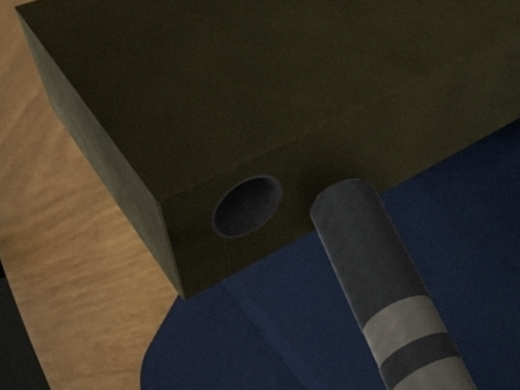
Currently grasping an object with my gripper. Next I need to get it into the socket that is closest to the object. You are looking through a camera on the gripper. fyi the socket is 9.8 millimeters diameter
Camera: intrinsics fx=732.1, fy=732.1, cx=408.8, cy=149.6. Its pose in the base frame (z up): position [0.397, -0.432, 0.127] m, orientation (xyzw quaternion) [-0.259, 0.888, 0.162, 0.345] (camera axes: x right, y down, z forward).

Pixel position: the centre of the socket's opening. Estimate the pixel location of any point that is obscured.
(247, 207)
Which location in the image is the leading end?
(340, 198)
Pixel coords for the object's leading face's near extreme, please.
(329, 183)
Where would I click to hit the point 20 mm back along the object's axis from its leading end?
(404, 330)
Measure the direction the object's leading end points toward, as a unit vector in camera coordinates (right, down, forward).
[-0.42, -0.74, 0.53]
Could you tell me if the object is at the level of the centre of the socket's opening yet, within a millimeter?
No
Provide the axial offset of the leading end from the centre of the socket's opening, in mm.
8.0 mm
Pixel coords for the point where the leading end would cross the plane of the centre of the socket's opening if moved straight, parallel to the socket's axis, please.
(307, 162)
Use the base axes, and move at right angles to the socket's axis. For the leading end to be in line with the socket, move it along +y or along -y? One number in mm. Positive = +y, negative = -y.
6.2
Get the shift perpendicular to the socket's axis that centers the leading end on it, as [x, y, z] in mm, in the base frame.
[0.0, 6.2, 7.7]
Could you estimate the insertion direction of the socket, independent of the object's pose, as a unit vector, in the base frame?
[1.00, 0.00, 0.00]
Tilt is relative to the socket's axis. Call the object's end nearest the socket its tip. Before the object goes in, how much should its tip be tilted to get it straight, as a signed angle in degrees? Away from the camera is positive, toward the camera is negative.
+2°
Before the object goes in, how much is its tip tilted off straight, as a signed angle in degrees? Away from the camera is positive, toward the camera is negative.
-2°
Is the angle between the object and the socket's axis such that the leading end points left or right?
Right
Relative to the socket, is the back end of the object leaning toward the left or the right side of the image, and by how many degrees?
Toward the left side, 15 degrees
